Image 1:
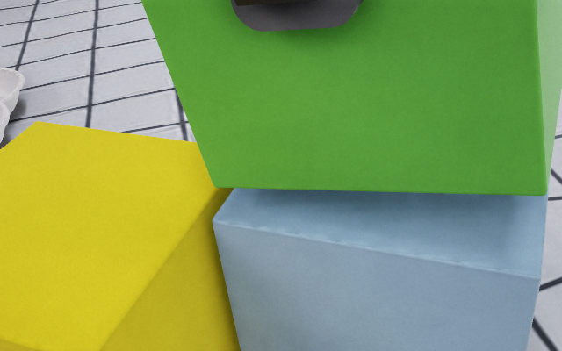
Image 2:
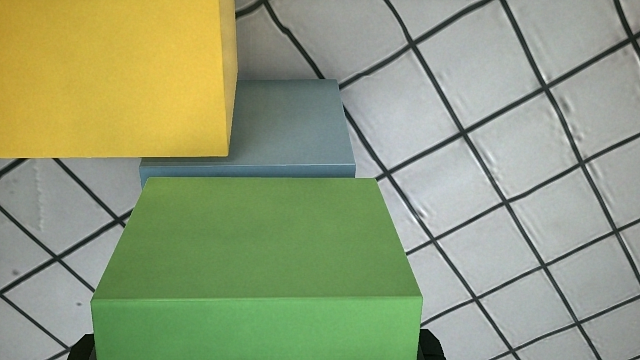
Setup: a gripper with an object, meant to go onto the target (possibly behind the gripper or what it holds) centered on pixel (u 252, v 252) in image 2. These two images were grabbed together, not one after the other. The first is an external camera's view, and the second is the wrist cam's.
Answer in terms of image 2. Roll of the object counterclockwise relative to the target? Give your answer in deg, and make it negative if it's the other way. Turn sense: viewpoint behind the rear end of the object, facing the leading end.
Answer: -1.4

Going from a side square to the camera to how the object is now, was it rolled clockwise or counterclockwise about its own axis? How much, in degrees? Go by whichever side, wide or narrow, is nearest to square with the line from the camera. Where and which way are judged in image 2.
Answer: Counterclockwise, 0.9 degrees

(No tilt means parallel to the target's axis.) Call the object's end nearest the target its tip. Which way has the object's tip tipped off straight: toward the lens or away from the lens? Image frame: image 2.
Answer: Away from the lens, by 10.0°.

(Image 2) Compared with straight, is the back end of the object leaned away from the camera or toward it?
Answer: Toward the camera

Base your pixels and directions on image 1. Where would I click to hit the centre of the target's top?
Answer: (398, 153)

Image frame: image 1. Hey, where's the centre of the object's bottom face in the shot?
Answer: (402, 105)

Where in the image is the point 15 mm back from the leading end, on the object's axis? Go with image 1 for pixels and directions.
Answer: (391, 48)

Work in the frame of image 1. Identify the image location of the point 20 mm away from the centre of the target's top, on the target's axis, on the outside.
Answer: (398, 81)

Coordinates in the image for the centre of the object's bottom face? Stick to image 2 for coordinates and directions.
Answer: (263, 273)

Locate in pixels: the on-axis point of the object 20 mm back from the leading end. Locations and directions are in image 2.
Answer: (262, 306)

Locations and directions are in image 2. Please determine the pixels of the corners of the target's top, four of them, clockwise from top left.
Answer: (137, 167), (357, 163), (347, 322), (161, 328)

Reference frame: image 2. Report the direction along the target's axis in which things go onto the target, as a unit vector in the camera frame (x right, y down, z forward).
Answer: [-0.06, -0.53, 0.84]

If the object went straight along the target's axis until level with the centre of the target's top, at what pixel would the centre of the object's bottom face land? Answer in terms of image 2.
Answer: (263, 252)

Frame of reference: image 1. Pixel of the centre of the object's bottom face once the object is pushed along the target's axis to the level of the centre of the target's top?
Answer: (402, 144)
